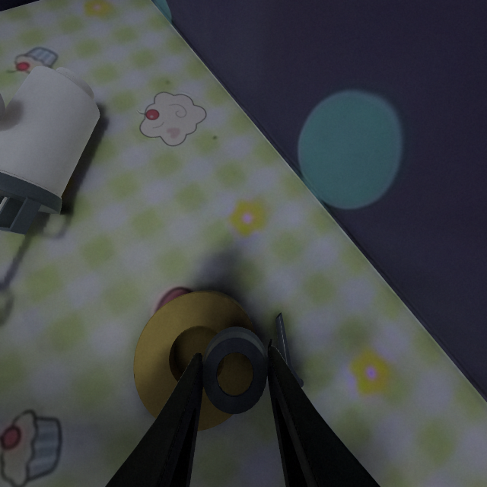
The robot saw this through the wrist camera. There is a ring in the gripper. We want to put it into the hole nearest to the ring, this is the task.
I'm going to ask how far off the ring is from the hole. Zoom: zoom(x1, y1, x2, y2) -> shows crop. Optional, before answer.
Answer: zoom(160, 260, 360, 460)
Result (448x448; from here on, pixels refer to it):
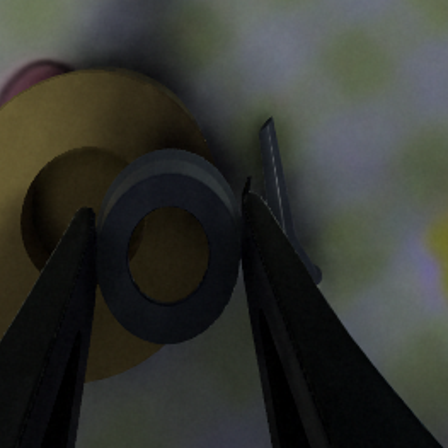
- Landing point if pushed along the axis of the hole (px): (168, 196)
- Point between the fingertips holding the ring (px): (169, 217)
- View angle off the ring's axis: 17°
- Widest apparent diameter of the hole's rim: 143 px
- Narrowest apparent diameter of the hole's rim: 124 px
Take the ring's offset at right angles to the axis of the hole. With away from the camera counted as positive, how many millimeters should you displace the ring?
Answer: 10.2 mm
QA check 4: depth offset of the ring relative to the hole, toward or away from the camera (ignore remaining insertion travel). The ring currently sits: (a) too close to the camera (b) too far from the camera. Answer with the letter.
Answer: a
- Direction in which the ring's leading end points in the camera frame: [-0.04, 0.32, 0.95]
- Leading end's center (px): (169, 228)
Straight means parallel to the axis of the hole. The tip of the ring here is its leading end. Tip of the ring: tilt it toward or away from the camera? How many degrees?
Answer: Toward, 5°
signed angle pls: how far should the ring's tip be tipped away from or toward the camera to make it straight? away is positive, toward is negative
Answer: -5°
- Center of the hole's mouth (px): (84, 214)
